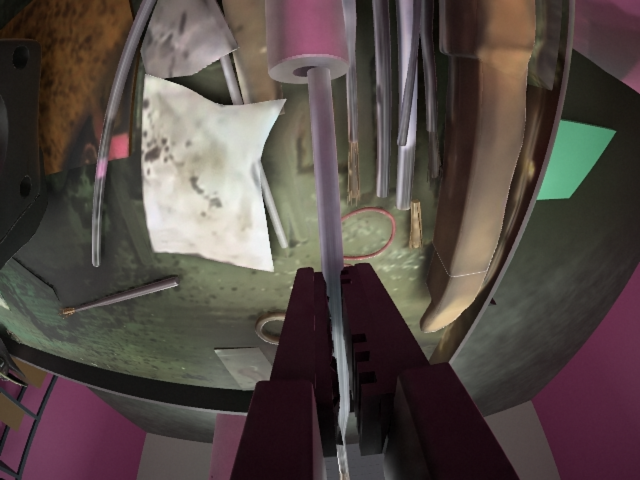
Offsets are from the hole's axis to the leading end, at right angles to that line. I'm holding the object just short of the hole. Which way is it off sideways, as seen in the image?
Right.
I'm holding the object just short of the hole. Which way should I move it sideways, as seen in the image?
Left.
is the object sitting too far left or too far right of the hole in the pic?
too far right
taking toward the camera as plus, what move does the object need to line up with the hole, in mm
-2 mm
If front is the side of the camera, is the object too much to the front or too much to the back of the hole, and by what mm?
Too much to the front, 2 mm.
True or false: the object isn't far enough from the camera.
True
